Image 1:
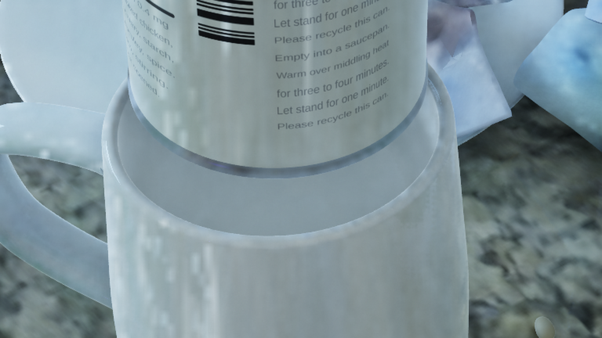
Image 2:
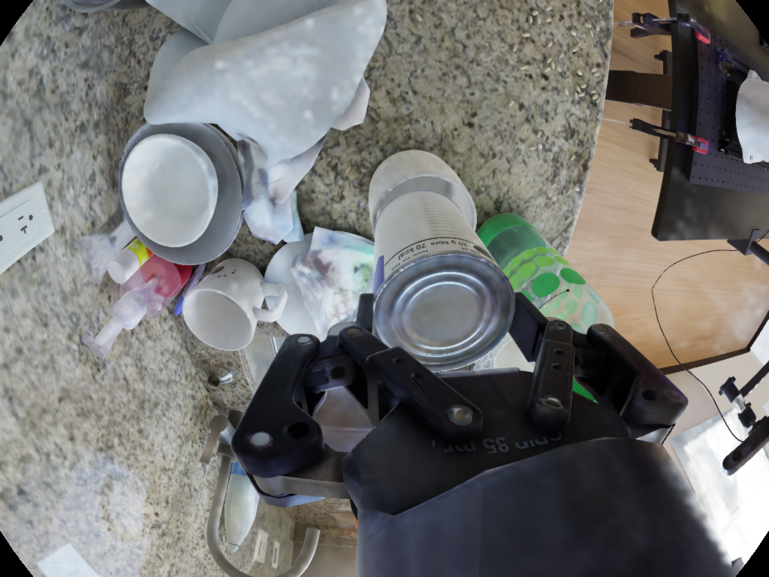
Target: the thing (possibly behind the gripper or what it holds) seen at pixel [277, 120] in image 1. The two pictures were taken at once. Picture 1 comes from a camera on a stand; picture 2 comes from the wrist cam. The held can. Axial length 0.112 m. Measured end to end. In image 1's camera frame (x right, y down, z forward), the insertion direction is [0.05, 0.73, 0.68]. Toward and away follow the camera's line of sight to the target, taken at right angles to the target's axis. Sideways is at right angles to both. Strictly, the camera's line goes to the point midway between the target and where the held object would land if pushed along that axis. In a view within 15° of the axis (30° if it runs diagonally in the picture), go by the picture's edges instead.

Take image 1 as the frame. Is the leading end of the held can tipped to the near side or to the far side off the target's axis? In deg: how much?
Far side, 1 deg
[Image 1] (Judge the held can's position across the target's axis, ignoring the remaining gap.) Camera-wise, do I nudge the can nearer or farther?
nearer
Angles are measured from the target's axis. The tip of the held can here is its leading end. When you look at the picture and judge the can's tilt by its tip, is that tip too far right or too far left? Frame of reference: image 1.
The tip is too far left.
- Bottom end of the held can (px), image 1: (277, 76)
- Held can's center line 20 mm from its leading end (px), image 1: (275, 14)
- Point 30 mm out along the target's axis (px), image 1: (270, 27)
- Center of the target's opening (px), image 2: (425, 224)
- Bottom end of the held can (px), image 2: (420, 234)
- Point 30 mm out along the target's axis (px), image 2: (431, 239)
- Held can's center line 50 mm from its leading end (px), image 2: (429, 262)
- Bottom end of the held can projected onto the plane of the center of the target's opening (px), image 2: (419, 230)
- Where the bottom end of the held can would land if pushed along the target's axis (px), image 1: (279, 101)
